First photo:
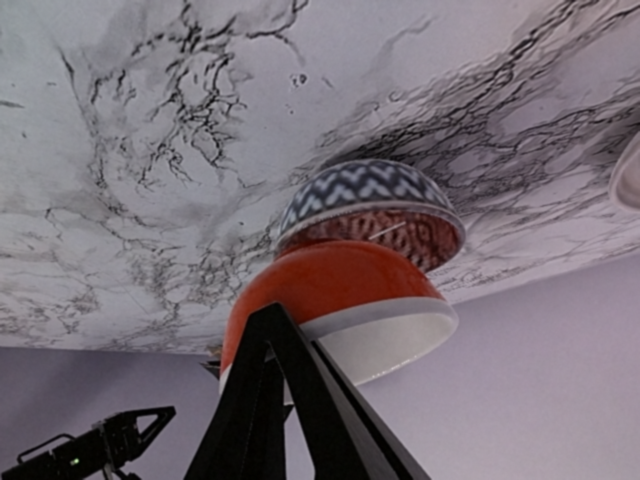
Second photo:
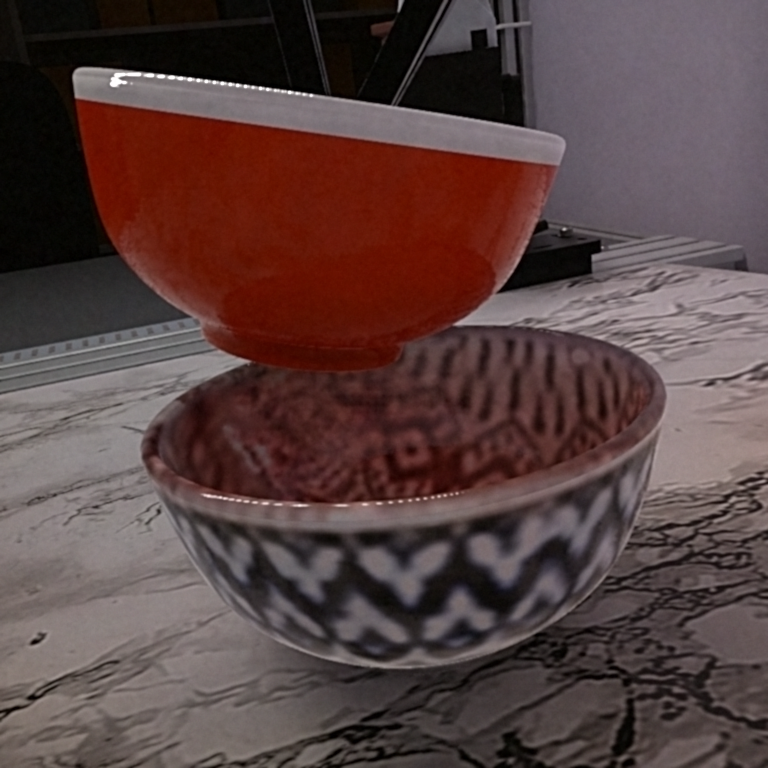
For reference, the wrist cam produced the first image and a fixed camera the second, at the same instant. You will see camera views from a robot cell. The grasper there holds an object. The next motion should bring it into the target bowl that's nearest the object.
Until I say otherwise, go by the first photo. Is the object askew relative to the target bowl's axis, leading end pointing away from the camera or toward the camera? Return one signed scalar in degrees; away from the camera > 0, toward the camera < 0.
7
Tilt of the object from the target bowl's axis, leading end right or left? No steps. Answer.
Left
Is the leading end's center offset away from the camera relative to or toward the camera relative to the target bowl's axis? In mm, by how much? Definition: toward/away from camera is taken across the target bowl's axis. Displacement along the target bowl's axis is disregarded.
Toward, 16.0 mm
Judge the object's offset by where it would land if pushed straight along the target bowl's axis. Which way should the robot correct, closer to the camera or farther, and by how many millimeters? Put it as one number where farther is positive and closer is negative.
+16.0 mm
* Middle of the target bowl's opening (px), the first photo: (367, 258)
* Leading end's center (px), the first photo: (312, 265)
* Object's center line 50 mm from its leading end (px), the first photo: (338, 346)
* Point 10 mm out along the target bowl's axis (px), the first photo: (369, 273)
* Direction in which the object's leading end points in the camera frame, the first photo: [-0.27, -0.79, 0.56]
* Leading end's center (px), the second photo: (302, 342)
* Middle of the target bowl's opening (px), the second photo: (398, 390)
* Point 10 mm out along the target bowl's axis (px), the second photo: (393, 350)
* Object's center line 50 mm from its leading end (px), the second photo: (323, 150)
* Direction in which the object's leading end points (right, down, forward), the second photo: [-0.13, 0.95, 0.29]
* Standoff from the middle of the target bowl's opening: 7.2 mm
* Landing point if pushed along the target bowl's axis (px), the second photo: (306, 367)
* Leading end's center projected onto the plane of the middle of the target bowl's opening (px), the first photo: (311, 254)
